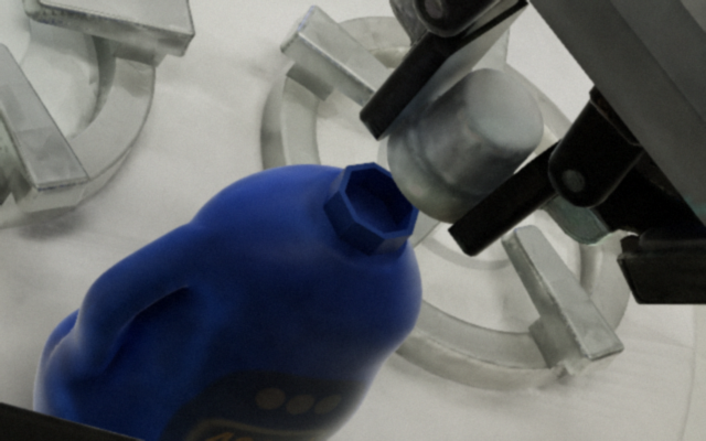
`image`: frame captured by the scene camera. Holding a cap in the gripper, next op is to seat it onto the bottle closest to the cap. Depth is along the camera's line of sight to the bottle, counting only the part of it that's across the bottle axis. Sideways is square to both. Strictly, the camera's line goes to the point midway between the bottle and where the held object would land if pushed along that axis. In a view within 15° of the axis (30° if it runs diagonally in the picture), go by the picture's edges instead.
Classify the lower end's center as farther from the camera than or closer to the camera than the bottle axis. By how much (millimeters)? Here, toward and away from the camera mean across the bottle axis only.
6 mm closer
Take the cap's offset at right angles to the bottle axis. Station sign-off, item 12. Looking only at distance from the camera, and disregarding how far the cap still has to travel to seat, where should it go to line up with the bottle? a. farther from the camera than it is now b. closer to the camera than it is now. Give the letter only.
a
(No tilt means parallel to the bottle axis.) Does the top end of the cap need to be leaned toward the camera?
No
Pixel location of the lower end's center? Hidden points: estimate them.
(439, 170)
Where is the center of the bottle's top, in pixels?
(379, 199)
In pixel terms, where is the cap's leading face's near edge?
(407, 203)
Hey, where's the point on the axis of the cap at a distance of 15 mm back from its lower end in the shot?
(479, 132)
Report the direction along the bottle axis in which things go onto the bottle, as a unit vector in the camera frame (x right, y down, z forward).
[-0.51, 0.54, 0.67]
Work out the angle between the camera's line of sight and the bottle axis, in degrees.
49
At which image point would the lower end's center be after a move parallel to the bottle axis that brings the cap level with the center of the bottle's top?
(382, 228)
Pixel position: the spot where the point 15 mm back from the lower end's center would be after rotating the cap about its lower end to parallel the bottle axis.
(481, 126)
